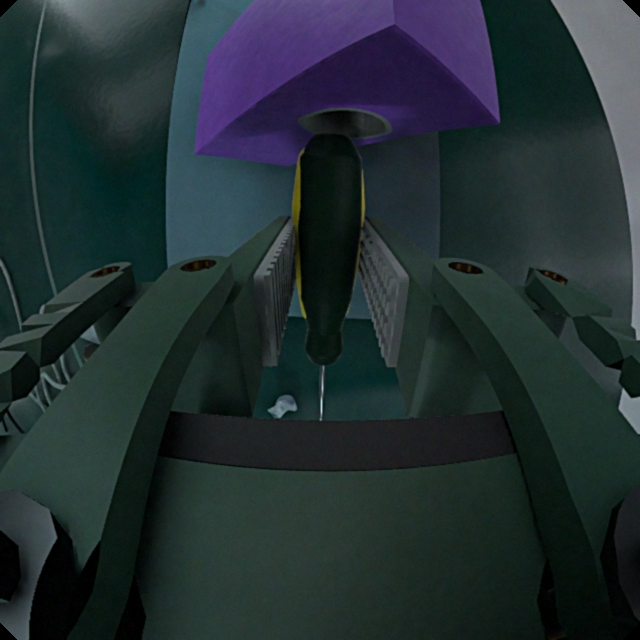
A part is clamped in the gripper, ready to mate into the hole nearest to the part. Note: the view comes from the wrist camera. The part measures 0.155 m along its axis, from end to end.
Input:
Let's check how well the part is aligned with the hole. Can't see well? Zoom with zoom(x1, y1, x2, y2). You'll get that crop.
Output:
zoom(140, 40, 520, 420)
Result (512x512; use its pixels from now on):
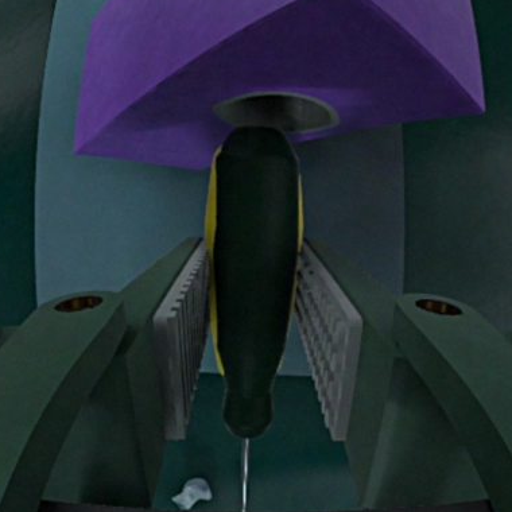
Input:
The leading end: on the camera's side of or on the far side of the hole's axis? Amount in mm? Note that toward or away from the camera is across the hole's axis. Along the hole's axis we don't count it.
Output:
Far side, 4.3 mm
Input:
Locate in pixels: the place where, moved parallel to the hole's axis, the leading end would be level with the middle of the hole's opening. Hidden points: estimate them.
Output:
(257, 119)
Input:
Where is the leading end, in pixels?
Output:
(257, 125)
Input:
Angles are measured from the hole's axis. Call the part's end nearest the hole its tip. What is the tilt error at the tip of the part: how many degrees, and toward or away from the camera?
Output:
9° toward the camera
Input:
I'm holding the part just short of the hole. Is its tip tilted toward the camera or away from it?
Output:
Toward the camera.
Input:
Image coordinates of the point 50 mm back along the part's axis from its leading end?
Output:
(251, 301)
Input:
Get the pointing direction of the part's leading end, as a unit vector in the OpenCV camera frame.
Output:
[0.03, -0.91, -0.41]
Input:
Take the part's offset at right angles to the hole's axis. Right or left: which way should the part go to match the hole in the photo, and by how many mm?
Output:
Right, 5.1 mm
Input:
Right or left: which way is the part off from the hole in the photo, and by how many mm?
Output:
Left, 5.1 mm
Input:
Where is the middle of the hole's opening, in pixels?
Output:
(277, 115)
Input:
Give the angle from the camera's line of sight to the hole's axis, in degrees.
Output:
68 degrees
